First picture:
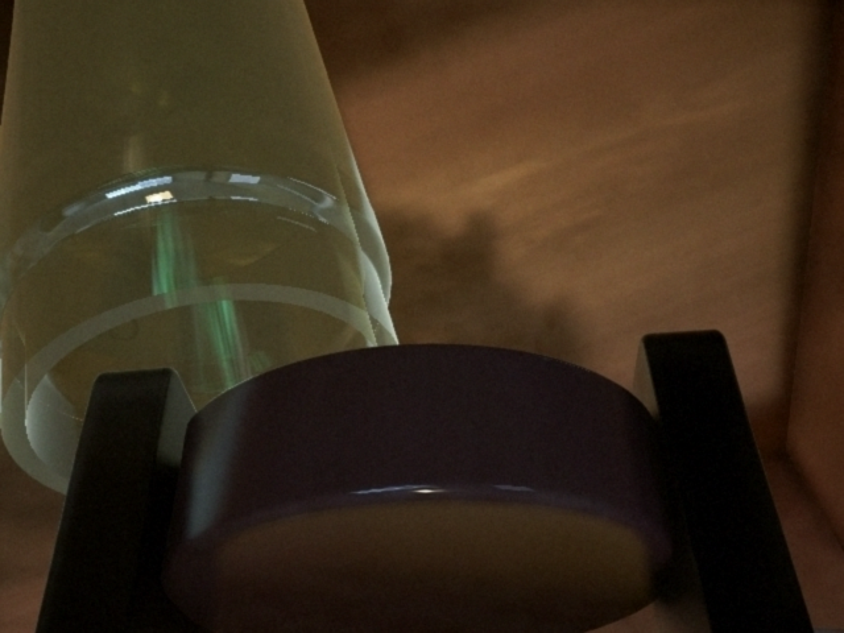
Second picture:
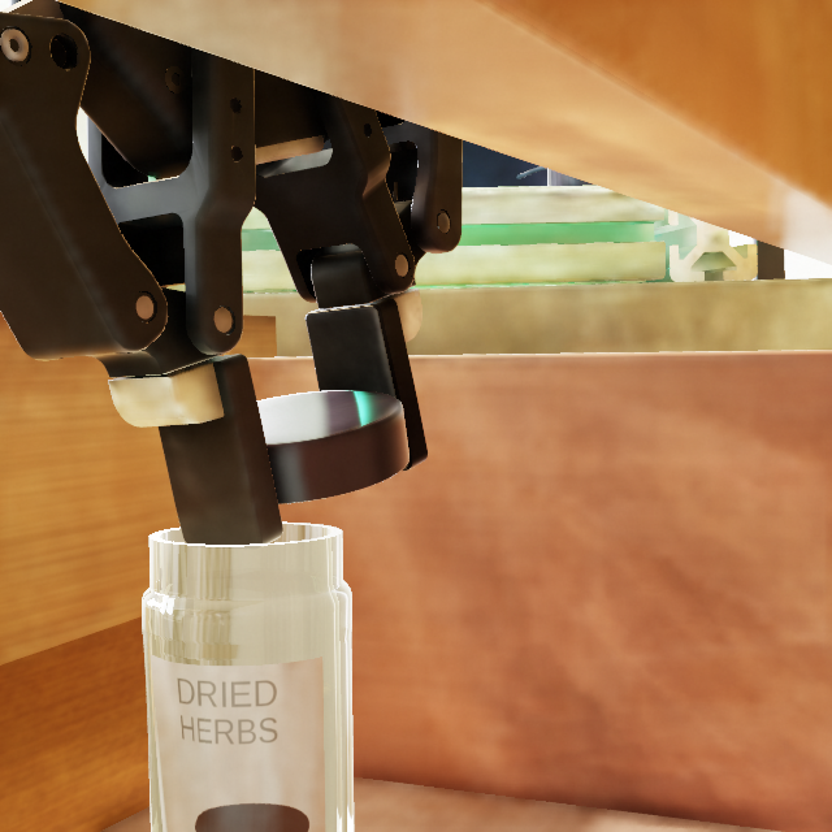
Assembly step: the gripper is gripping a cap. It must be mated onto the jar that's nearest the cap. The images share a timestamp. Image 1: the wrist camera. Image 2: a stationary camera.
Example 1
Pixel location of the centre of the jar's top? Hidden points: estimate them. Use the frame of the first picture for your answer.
(215, 414)
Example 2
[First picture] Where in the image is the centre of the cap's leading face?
(418, 466)
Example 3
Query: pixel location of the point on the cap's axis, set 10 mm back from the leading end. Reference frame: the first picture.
(422, 572)
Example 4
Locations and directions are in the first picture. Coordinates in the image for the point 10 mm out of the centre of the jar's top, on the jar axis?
(228, 505)
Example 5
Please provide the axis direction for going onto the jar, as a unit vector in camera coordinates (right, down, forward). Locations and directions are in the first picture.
[-0.25, -0.77, 0.59]
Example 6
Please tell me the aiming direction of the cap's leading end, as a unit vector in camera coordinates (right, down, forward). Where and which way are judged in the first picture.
[-0.04, -0.83, 0.56]
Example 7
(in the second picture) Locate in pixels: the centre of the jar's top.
(246, 532)
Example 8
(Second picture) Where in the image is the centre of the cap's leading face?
(305, 471)
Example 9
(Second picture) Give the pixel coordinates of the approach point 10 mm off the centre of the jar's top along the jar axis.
(244, 482)
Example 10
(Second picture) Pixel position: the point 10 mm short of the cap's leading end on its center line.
(299, 425)
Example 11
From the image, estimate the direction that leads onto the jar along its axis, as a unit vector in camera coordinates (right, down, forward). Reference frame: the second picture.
[0.03, 1.00, 0.04]
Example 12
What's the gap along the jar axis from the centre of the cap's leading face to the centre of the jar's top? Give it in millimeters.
10.9 mm
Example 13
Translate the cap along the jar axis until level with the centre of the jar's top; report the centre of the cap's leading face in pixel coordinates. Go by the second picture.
(307, 522)
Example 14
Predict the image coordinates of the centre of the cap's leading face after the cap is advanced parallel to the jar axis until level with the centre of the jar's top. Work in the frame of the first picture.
(391, 373)
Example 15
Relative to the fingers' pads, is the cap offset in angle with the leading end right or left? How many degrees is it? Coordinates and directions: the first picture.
1° left
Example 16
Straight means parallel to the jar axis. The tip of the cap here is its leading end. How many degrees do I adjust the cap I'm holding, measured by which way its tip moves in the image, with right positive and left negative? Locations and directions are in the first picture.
-12°
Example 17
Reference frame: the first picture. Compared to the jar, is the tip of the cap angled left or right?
Right.
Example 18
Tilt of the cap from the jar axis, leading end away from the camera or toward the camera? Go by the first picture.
toward
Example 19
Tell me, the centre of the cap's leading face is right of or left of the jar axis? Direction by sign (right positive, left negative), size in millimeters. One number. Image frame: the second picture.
12.5
